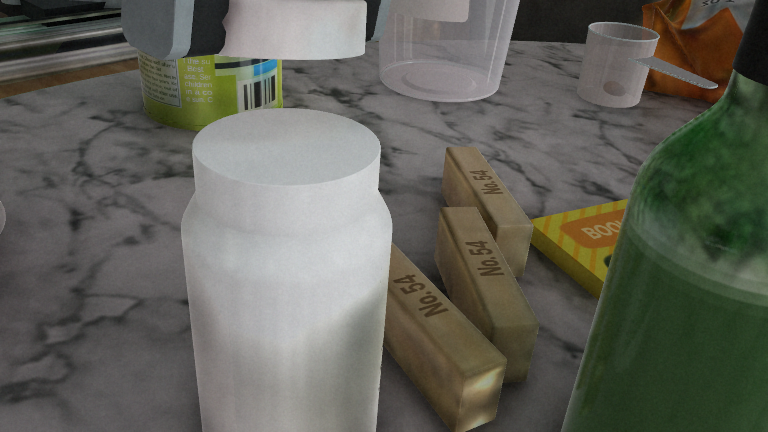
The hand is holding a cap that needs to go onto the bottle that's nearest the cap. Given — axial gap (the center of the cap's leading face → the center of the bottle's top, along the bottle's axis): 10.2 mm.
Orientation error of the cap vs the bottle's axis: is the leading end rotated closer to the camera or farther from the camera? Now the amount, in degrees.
Closer, 10°
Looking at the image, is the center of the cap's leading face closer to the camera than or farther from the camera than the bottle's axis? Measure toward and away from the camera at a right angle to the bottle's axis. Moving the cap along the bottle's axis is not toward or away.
Farther
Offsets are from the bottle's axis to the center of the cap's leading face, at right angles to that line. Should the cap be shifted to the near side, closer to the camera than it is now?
Yes
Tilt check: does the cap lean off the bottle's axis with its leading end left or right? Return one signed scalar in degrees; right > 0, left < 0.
-1
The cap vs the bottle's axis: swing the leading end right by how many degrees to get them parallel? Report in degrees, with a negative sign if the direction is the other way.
1
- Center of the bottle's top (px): (288, 142)
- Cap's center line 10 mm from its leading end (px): (273, 7)
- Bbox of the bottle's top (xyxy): [191, 107, 379, 185]
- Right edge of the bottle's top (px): (380, 142)
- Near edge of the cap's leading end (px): (273, 59)
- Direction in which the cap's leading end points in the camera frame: [-0.05, 0.94, 0.34]
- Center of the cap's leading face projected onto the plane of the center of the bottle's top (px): (274, 86)
